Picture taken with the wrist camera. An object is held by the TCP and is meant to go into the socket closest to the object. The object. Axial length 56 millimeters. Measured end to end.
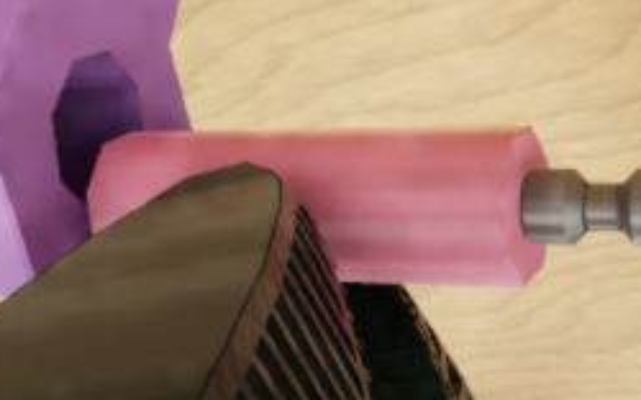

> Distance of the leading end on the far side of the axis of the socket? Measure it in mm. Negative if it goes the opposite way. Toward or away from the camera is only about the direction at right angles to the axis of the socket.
+1.5
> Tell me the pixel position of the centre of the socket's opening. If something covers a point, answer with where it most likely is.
(100,131)
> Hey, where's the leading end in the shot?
(124,201)
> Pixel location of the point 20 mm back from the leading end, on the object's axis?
(322,204)
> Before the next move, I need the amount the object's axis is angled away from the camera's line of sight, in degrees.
57
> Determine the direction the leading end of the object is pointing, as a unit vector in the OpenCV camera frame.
[-0.88, 0.00, 0.48]
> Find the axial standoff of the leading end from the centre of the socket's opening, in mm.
1.7
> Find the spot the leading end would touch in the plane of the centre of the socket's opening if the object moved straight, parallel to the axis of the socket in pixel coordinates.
(109,201)
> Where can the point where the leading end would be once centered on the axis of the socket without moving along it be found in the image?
(116,131)
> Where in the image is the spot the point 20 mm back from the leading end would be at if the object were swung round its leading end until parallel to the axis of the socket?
(322,206)
